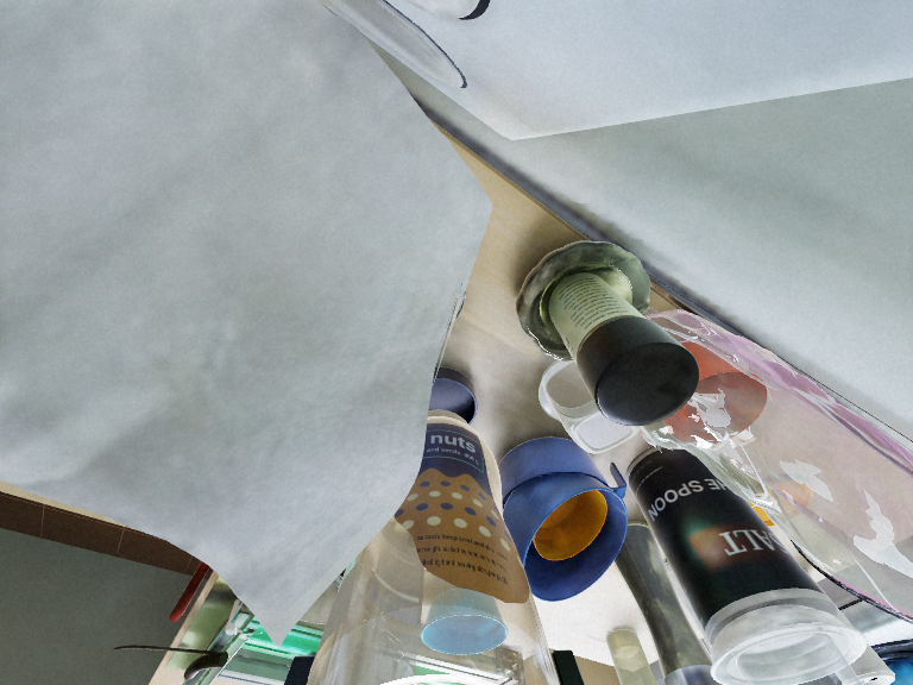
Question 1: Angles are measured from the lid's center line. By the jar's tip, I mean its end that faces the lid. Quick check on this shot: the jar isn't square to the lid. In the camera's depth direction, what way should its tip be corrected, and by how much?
Toward the camera, 20°
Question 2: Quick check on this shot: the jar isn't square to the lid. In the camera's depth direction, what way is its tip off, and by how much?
Away from the camera, 20°
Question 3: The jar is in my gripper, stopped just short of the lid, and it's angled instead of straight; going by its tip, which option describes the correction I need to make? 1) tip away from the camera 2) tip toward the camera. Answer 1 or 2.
2
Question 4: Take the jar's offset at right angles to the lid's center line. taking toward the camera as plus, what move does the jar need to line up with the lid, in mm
+16 mm
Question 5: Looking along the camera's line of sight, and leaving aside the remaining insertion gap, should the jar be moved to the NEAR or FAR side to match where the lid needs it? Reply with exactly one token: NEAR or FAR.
NEAR
